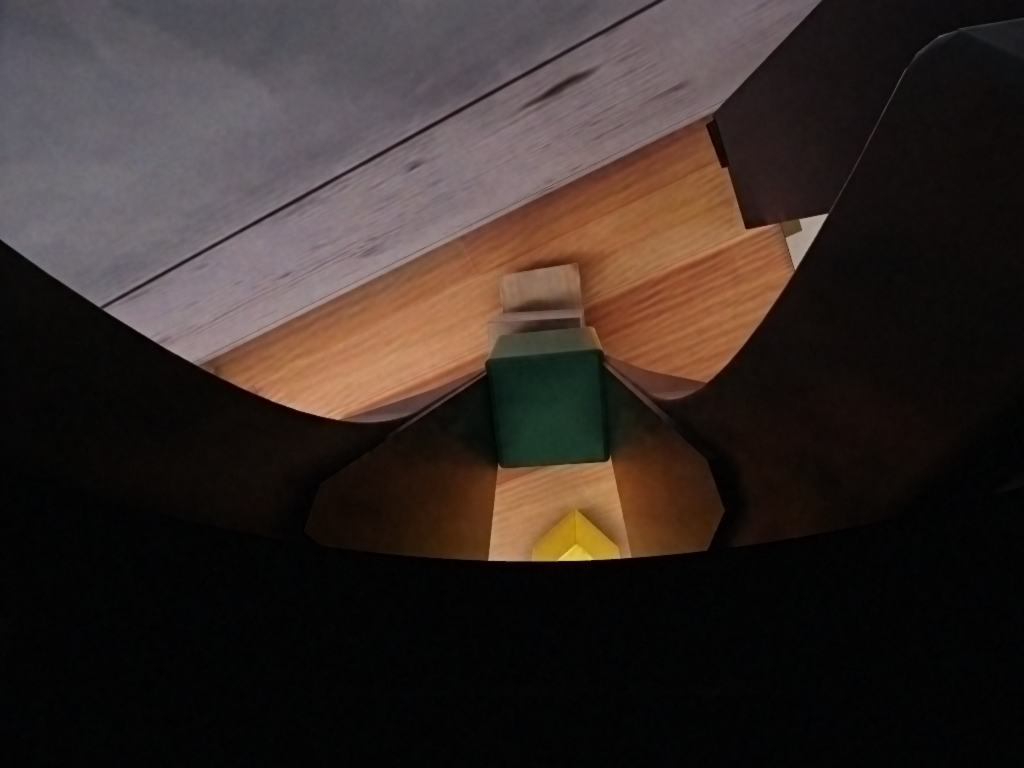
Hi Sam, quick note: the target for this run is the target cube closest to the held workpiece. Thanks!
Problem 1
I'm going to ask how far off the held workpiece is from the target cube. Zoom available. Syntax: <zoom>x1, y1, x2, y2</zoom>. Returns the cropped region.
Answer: <zoom>430, 260, 660, 490</zoom>
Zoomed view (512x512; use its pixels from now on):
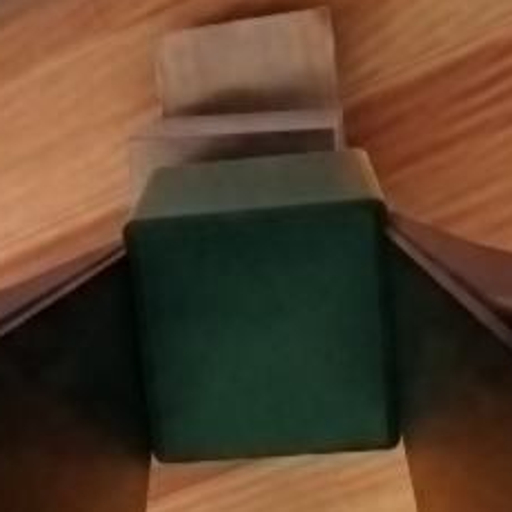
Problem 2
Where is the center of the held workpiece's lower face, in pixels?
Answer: (266, 262)
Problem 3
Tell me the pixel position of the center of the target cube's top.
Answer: (234, 241)
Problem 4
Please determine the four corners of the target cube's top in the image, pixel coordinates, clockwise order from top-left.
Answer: (124, 138), (335, 126), (342, 341), (140, 347)
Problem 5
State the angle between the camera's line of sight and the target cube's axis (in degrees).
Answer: 13 degrees
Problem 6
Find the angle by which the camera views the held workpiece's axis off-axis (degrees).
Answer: 18 degrees
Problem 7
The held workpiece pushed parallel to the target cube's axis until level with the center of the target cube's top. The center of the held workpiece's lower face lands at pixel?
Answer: (268, 256)
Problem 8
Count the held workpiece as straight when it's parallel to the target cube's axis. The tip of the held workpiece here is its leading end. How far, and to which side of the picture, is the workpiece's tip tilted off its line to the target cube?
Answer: 2° to the left
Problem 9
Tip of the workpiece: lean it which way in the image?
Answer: Right
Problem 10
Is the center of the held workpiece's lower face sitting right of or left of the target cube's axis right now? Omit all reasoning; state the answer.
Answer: right
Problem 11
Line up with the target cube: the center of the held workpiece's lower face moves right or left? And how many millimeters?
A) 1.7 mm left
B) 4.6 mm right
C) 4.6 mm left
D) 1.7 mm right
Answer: C
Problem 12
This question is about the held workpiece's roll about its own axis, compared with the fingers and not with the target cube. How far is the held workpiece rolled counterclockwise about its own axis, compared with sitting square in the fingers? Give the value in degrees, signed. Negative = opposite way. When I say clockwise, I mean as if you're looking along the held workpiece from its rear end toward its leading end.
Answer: 0
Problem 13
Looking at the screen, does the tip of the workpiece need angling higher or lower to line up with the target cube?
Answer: Lower
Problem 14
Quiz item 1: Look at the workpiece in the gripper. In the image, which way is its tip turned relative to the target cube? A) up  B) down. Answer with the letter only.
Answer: A
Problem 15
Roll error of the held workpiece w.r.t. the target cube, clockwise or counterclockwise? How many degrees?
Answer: counterclockwise, 2 degrees
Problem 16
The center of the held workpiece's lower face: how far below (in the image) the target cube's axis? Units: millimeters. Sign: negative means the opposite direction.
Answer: 2.0
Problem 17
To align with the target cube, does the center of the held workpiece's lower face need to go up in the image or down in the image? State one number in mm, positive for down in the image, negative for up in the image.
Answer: -2.0
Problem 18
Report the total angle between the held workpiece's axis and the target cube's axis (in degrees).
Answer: 5 degrees
